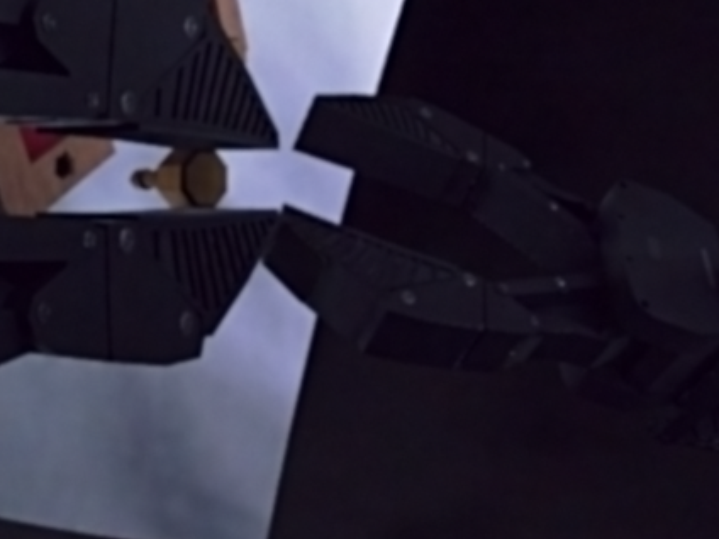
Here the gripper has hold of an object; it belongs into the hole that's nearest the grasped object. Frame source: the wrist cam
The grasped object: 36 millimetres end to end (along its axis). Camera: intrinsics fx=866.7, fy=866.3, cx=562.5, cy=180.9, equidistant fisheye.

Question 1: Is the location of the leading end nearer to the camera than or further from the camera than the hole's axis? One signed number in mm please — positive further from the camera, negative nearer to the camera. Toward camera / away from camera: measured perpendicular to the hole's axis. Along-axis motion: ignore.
-2.8

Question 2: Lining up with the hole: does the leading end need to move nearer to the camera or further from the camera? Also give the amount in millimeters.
2.8 mm further

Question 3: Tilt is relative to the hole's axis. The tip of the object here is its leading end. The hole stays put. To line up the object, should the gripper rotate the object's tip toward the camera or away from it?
Rotate the tip 19.3° toward the camera.

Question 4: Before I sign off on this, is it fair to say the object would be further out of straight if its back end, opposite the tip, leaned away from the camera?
No

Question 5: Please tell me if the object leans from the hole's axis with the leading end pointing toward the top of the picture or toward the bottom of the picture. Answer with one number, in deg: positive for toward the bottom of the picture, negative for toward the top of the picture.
+1.4

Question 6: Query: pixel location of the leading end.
(132, 179)

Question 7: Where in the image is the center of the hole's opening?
(65, 167)

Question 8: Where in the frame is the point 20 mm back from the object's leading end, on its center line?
(171, 179)

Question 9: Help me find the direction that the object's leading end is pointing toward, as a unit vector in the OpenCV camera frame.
[-0.86, 0.00, 0.50]

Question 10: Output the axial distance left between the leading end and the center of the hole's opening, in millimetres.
30.0

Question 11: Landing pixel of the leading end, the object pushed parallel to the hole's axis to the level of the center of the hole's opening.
(58, 177)

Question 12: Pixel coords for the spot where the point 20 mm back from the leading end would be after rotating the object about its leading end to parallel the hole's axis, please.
(188, 181)
